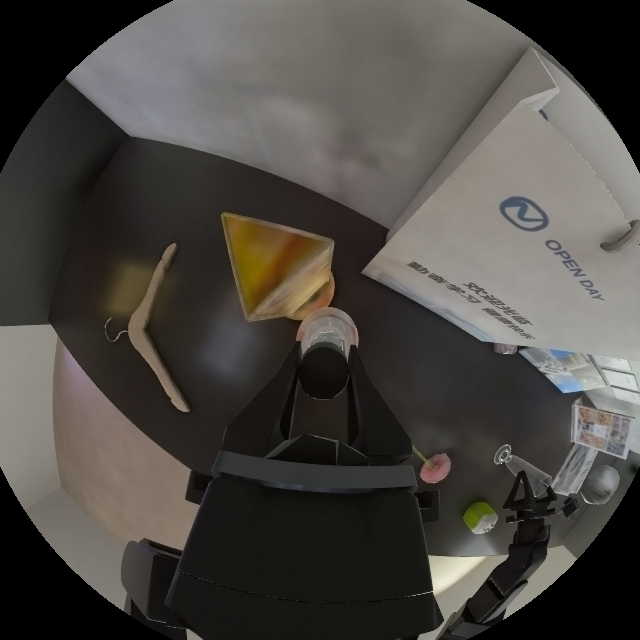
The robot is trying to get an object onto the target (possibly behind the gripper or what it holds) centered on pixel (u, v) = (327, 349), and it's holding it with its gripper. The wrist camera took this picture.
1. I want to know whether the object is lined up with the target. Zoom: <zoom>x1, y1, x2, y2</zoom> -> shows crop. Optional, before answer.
<zoom>250, 310, 350, 410</zoom>
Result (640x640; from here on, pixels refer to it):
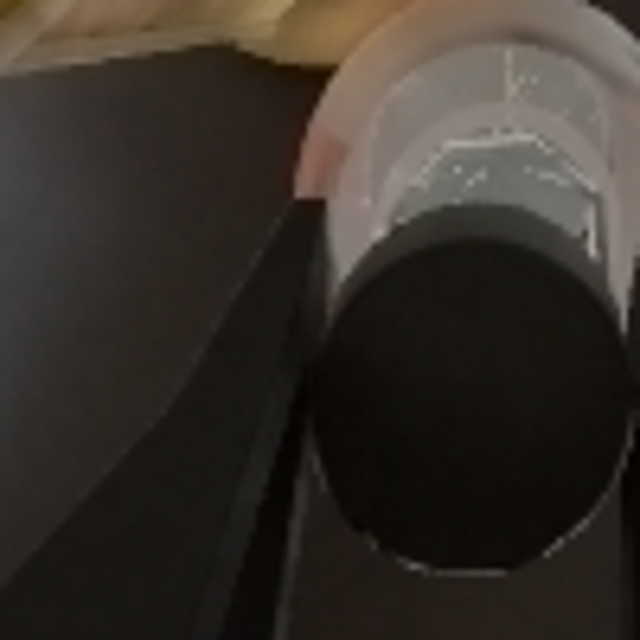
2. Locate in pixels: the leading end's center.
x=473, y=365
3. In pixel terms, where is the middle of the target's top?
x=498, y=253
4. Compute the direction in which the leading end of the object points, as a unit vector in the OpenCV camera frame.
[0.03, -0.11, 0.99]
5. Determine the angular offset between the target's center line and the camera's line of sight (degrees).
8
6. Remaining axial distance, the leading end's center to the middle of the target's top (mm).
Unclear from nearly end-on: roughly 24 to 44 mm. A look from the side would settle it.
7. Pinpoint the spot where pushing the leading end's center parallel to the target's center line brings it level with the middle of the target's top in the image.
x=474, y=310
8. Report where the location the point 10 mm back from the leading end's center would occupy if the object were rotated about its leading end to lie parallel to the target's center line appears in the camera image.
x=472, y=387
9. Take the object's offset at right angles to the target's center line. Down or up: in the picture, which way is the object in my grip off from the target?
down
